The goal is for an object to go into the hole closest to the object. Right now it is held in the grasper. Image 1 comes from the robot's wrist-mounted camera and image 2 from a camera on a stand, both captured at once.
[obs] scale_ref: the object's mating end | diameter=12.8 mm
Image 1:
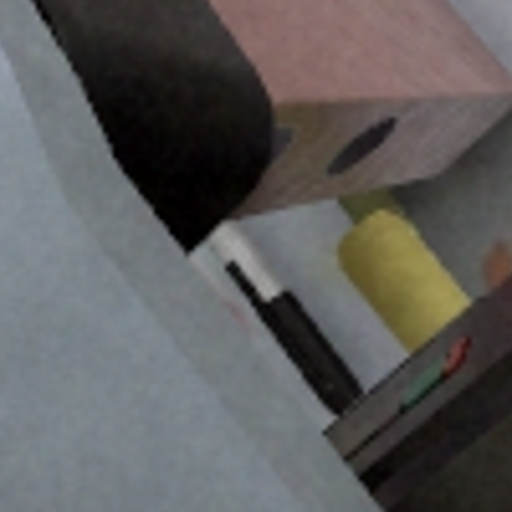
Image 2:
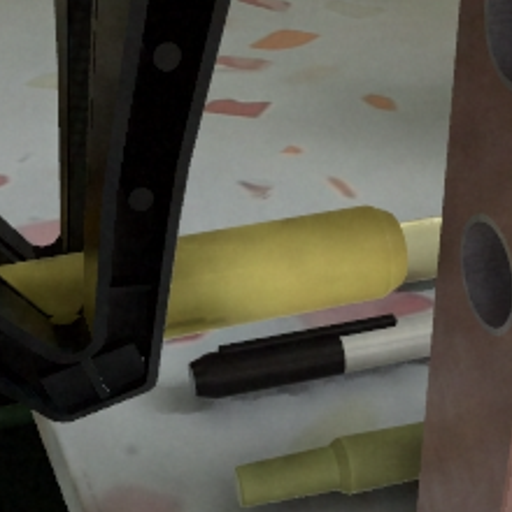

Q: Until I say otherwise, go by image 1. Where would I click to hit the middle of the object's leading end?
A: [359, 229]

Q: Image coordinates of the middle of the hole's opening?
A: [361, 147]

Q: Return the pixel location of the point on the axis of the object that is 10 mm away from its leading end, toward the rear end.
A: [398, 277]

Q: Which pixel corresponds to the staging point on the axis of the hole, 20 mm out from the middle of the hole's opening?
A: [439, 244]

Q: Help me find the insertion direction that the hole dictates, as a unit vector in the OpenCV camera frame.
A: [-0.61, -0.77, 0.20]

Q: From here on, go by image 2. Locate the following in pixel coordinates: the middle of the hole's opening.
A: [487, 275]

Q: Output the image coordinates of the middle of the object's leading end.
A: [393, 248]

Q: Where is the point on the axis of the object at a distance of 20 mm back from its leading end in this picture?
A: [252, 273]

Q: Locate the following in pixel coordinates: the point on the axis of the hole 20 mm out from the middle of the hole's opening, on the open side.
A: [344, 301]

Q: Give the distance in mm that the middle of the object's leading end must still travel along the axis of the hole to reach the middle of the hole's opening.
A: 9.8 mm

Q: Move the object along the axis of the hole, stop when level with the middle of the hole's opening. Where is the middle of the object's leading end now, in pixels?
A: [459, 236]

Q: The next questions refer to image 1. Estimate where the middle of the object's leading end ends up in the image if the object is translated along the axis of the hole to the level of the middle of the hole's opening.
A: [322, 182]

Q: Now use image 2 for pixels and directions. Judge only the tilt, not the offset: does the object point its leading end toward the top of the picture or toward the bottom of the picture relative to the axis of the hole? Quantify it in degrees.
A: 0°

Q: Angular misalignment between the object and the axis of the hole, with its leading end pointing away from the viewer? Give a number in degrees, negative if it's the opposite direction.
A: 1

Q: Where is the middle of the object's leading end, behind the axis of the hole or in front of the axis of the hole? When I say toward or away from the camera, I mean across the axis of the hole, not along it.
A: Behind

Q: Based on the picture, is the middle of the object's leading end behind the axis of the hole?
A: Yes

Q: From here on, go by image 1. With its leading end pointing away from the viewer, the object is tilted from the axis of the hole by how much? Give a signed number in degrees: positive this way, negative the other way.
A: 1
